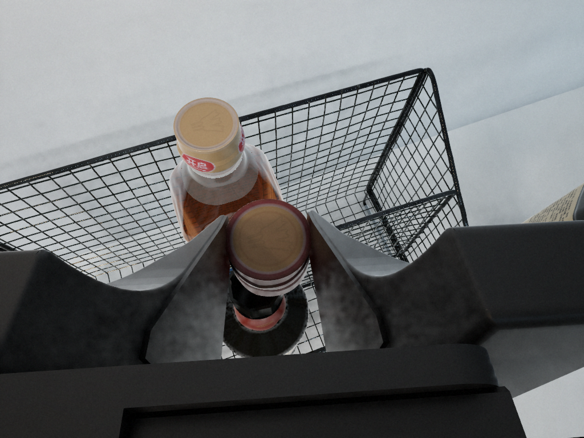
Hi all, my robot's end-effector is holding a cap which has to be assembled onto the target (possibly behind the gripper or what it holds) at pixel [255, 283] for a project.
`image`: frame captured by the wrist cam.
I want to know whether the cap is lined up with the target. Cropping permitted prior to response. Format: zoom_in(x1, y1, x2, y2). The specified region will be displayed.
zoom_in(160, 190, 340, 370)
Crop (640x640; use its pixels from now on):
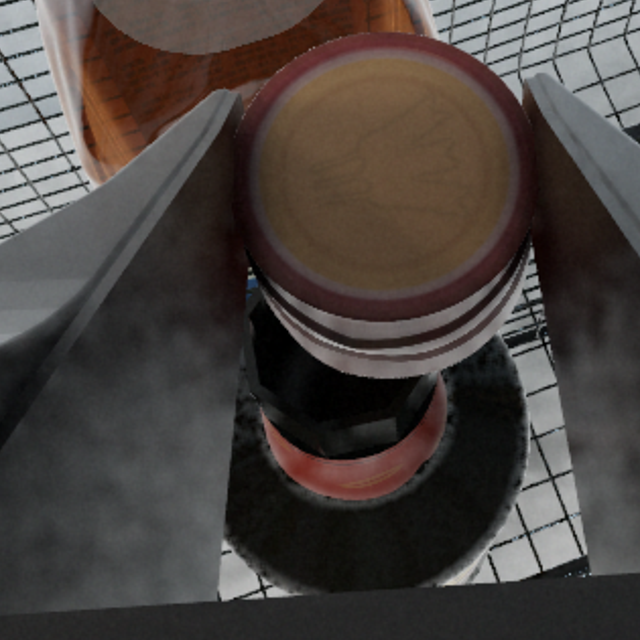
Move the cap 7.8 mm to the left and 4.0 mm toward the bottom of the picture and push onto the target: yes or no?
No. Tilt the cap's tail end 2° toward the bottom of the picture, pivoting on its leading end. Then make that move, and slide it straight on.
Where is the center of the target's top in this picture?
[337, 331]
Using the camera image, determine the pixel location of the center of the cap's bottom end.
[393, 246]
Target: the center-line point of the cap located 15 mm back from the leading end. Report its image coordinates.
[387, 201]
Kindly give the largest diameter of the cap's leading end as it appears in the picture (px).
272 px
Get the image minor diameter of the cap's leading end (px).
256 px
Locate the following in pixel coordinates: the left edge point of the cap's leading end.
[256, 246]
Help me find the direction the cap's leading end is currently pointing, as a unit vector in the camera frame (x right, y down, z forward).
[-0.01, 0.42, 0.91]
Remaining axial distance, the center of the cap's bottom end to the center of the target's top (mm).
Hard to tell from nearly end-on: roughly 16 to 35 mm. A look from the side would help.
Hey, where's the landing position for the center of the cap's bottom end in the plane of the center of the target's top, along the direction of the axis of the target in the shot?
[397, 302]
